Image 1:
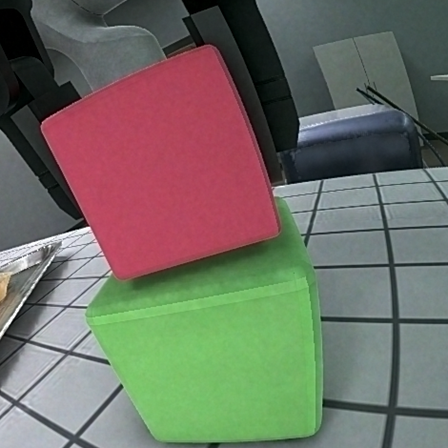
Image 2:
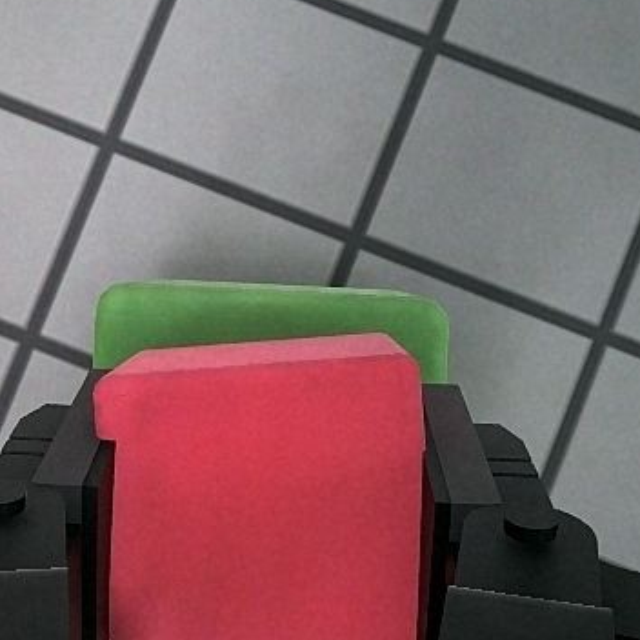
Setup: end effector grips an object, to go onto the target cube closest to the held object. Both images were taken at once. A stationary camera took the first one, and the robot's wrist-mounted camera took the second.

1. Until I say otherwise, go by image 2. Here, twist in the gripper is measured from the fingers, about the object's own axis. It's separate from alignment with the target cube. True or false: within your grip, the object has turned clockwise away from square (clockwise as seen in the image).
False
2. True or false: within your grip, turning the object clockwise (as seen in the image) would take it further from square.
False
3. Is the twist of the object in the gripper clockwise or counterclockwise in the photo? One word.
counterclockwise
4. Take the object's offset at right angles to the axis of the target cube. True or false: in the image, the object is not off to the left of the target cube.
True
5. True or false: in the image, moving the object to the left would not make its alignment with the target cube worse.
True
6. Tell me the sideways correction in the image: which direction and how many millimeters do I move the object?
Left, 1 mm
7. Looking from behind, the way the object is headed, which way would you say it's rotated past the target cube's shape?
Counterclockwise.
